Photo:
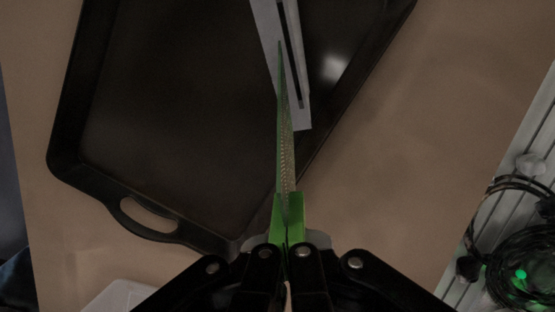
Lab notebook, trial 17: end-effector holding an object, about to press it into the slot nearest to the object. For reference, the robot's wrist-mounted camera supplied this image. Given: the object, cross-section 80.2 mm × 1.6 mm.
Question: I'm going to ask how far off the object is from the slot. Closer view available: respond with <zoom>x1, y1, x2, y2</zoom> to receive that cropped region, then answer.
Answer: <zoom>120, 0, 410, 290</zoom>
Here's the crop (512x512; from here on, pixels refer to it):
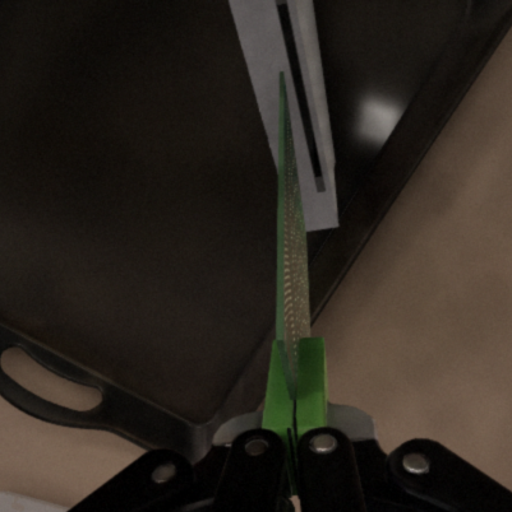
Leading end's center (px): (294, 163)
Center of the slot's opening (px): (302, 102)
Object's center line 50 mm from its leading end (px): (296, 246)
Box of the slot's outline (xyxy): [277, 3, 322, 177]
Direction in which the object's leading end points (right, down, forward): [0.01, -0.72, 0.69]
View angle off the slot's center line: 33°
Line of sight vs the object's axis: 35°
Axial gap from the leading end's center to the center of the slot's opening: 22.1 mm
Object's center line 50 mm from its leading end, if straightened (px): (296, 253)
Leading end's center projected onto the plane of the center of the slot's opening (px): (294, 131)
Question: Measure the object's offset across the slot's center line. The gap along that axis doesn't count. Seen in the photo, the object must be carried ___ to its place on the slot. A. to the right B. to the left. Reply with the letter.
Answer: A
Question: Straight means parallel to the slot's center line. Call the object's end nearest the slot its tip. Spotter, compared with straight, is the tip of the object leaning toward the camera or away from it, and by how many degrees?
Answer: Away from the camera, 4°
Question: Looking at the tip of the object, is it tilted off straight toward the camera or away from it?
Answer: Away
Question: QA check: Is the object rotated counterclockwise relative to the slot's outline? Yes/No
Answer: No
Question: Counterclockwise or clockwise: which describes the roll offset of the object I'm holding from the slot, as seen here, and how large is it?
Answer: Clockwise, 5°.
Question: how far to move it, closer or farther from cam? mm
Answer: closer, 14.4 mm
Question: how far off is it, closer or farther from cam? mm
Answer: farther, 14.4 mm
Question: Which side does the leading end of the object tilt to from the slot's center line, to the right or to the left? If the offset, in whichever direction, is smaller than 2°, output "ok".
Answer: ok
